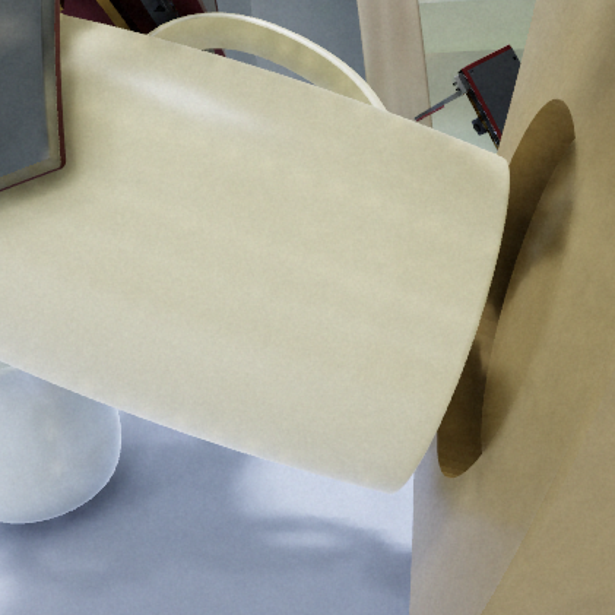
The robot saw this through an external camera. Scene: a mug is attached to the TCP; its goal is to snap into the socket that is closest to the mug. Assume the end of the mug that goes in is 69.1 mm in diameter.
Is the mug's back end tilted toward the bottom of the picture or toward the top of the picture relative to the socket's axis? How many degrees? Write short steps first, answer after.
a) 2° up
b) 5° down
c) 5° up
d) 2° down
Leading end at x=447, y=326
50 mm back along its center line: x=210, y=246
If it were straight, that would be at x=206, y=255
The difference has a component of 9.8 px toward the top of the picture
At about 4.93 px/mm, that's 9.8 / 4.93 = 2.0 mm
Its back end leans asin(2.0 / 50) = 2° that way, so its leading end points toward the bottom of the picture
So: a
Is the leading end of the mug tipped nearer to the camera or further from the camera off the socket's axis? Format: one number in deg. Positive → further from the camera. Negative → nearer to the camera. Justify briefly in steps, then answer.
If it were straight, the mug would be seen about 82° from end-on
It's seen about 83° from end-on
Its back end leans 83 - 82 = 1° further from the camera, so its leading end points nearer to the camera
So: -1
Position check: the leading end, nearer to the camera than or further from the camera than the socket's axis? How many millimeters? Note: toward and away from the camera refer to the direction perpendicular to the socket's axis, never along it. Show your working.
Leading end at x=447, y=326, socket at x=496, y=286
Gap along the axis ≈ 5.9 mm
Pushed straight in, it lands at x=475, y=334
Its miss has a component of 7.1 px further from the camera
Scale that way ≈ 1.02 px/mm
Offset = 7.1 / 1.02 = 7.0 mm
So: further, 7.0 mm
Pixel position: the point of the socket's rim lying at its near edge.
x=555, y=289
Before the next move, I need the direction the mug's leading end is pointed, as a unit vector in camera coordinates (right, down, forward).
[0.94, 0.32, -0.10]
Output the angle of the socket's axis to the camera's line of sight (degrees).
78°
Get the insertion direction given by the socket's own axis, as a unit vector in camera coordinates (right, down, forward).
[0.96, 0.28, -0.08]
